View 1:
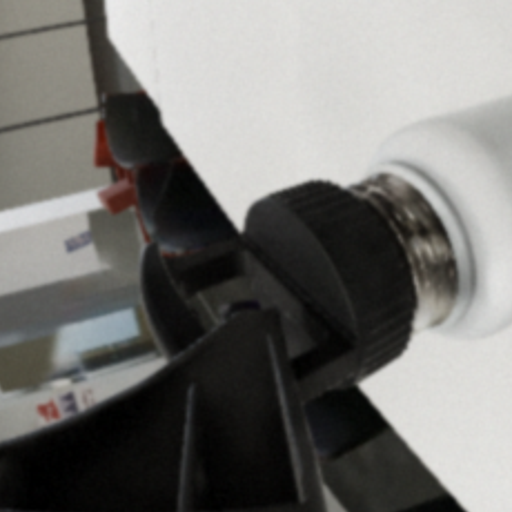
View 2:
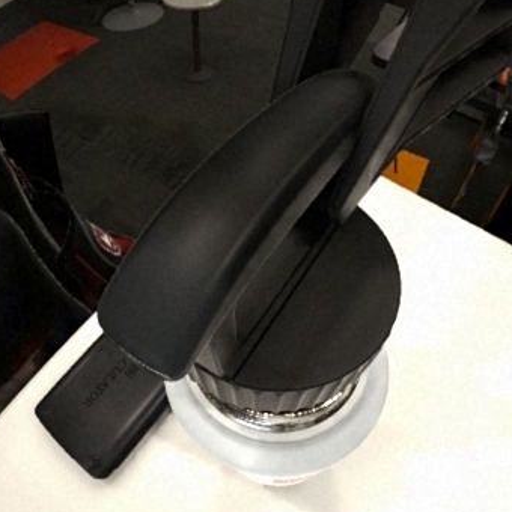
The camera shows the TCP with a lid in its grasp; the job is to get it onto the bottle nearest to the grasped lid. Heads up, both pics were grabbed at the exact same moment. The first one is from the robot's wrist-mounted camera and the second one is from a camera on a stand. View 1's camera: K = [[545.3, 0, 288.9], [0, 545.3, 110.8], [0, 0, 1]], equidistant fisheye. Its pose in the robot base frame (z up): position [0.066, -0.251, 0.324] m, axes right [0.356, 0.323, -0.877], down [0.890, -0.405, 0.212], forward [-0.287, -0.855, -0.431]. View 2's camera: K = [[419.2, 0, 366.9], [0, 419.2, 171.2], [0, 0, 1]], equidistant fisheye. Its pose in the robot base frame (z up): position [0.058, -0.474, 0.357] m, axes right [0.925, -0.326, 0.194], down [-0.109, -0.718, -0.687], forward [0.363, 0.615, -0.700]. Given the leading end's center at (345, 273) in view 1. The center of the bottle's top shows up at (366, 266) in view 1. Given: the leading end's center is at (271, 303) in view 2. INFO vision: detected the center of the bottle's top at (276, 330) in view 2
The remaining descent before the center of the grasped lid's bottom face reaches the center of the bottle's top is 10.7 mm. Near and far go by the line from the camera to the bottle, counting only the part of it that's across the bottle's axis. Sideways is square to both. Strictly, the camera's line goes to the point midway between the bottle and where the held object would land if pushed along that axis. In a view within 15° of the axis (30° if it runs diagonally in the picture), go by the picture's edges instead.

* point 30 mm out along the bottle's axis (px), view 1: (292, 296)
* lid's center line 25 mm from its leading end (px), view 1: (283, 302)
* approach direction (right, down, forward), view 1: [0.88, -0.21, 0.43]
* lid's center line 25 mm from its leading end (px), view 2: (276, 255)
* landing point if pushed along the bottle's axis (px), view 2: (271, 317)
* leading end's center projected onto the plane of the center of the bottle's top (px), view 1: (371, 262)
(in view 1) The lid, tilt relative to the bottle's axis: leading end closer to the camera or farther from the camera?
farther
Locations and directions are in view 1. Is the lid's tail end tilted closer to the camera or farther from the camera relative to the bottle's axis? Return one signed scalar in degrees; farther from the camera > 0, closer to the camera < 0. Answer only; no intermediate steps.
-2.6
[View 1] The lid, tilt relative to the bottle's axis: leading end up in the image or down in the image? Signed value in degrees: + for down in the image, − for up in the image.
-3.1
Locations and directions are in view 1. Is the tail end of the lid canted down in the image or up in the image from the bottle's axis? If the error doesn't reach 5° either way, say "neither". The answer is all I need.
neither
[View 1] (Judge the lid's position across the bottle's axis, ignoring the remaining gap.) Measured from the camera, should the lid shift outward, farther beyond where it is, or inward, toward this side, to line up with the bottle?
Outward
